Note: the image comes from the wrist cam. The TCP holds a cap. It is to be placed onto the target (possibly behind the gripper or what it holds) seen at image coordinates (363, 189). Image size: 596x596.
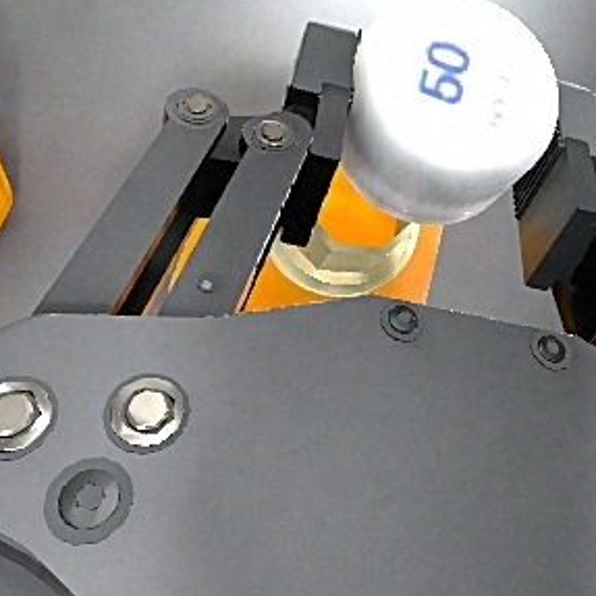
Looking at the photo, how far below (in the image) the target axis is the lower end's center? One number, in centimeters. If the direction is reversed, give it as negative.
-0.27
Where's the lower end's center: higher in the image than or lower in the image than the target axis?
Higher
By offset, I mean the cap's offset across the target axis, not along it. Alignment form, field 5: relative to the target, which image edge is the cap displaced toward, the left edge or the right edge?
Right edge
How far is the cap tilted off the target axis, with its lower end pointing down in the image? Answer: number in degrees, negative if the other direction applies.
1
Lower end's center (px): (425, 132)
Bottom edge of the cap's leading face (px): (425, 225)
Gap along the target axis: 2.62 cm
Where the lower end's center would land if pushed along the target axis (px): (388, 178)
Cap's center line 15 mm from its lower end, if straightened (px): (453, 97)
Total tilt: 2 degrees
